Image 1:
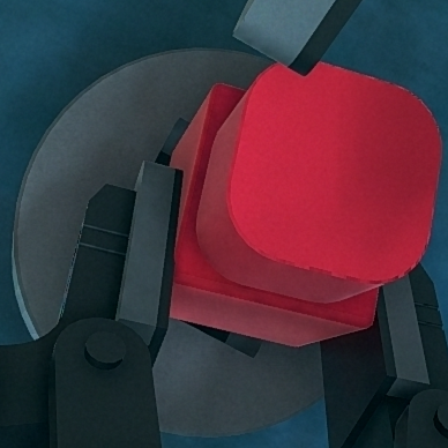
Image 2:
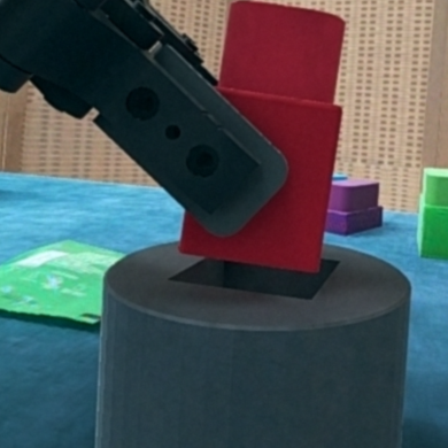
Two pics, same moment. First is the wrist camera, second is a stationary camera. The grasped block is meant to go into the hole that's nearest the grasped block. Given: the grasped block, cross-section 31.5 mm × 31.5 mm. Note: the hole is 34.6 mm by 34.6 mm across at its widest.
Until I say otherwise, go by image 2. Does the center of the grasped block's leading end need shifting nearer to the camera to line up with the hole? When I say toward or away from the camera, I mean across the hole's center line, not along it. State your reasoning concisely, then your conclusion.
Image 2: leading end at (254, 247), hole at (261, 269)
Image 1: leading end at (236, 247), hole at (216, 237)
Let g be the gap along the axis, d the offset away from image 2's camera, and s the offset to the right in image 2
s ≈ -2.0 mm
In image 2 it looks 5.2 mm out along the axis: 0.96 g + 0.28 d = 5.2
In image 1 it looks 2.7 mm out along the axis: 0.23 g - 0.81 d + 0.54 s = 2.7
Solving: g = 6.3 mm, d = -2.9 mm
Final answer: no

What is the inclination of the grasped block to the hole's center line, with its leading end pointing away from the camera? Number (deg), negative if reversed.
-1

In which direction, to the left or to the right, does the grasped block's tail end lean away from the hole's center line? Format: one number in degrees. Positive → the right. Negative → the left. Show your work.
Leading end at (254, 247)
50 mm back along its center line: (284, 48)
If it were straight, that would be at (266, 46)
The difference has a component of 18.5 px to the right
At about 4.06 px/mm, that's 18.5 / 4.06 = 4.6 mm
Its tail end leans asin(4.6 / 50) = 5° that way, so its leading end points to the left
Final answer: 5

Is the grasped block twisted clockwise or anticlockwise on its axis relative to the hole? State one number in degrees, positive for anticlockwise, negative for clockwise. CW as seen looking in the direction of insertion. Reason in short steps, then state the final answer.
Across its leading end, its midline runs from (192, 238) to (317, 256)
Matched to the hole, that would run from (197, 235) to (315, 260)
So it's rolled about 14° anticlockwise
Final answer: 14
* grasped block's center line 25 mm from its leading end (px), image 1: (272, 219)
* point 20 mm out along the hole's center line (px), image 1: (241, 226)
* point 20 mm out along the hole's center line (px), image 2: (266, 191)
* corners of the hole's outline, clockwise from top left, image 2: (166, 279), (225, 246), (340, 260), (311, 300)
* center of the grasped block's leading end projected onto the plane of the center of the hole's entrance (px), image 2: (253, 272)
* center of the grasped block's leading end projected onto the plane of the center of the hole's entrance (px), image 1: (229, 249)
